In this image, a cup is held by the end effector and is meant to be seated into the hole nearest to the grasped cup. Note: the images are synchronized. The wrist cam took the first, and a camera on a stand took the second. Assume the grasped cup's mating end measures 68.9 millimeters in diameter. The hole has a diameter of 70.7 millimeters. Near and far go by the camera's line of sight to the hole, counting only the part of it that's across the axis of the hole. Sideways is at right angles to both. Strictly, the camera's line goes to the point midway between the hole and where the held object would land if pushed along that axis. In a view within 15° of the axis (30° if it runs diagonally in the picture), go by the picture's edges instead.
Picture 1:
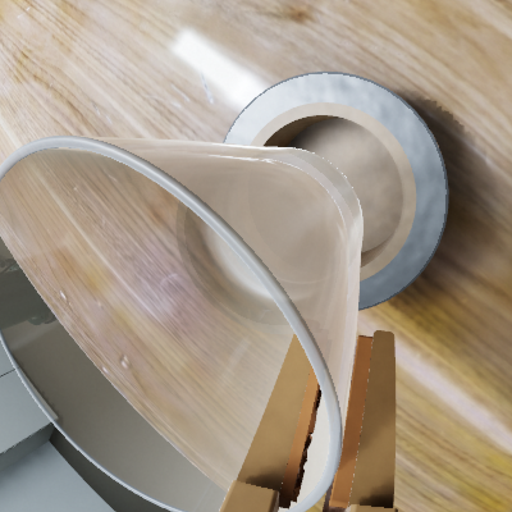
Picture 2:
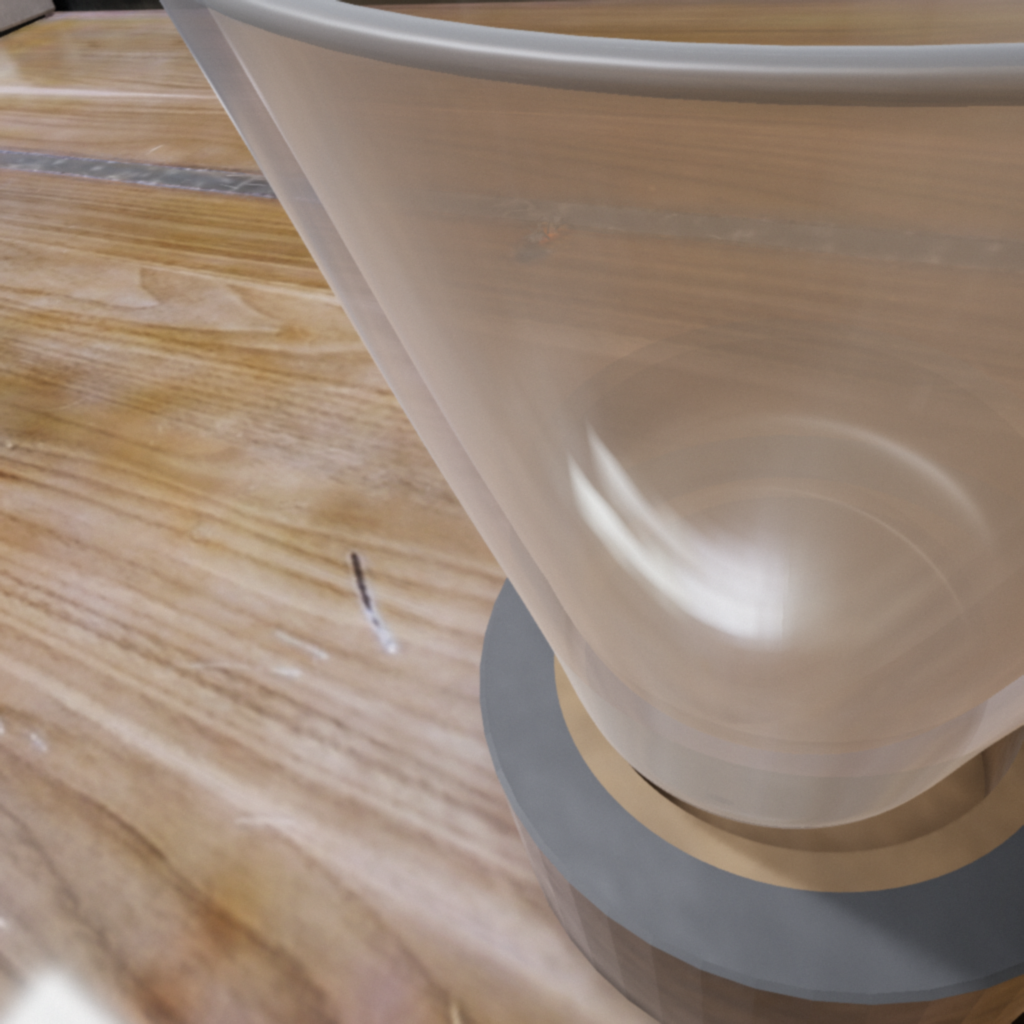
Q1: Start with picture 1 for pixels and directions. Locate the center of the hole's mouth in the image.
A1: (321, 197)

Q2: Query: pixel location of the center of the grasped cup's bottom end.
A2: (291, 219)

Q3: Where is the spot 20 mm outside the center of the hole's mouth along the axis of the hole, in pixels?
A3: (306, 204)

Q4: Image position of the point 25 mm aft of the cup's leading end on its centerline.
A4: (267, 240)

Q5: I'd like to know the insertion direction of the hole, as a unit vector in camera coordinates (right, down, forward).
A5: [0.40, -0.12, 0.91]

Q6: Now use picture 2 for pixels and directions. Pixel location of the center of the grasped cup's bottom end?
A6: (765, 633)

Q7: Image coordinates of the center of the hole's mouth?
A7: (793, 644)

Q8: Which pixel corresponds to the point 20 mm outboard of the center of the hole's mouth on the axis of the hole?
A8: (801, 568)

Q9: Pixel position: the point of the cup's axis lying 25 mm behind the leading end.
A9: (782, 535)

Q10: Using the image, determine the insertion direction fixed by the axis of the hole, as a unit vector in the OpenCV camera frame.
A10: [0.17, 0.69, 0.70]

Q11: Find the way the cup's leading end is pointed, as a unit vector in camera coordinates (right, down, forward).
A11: [0.14, 0.62, 0.77]

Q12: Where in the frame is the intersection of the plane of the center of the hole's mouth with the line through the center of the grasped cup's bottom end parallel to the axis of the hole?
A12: (761, 690)

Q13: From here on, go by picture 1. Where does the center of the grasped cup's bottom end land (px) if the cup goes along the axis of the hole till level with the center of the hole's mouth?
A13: (304, 212)

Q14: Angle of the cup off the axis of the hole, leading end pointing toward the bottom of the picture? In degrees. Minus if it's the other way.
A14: -6

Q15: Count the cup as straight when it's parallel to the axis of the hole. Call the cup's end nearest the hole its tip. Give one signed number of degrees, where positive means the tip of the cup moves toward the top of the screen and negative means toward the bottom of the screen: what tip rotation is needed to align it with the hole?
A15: -6

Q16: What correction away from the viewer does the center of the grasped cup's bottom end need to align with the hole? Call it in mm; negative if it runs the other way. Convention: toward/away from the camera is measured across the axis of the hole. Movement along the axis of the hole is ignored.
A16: -10.4

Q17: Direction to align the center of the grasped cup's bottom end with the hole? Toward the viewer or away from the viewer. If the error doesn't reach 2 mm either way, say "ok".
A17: toward

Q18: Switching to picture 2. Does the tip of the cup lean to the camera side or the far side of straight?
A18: It leans to the far side, by 5°.

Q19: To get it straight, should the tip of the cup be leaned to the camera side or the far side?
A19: Lean it 5° to the camera side.
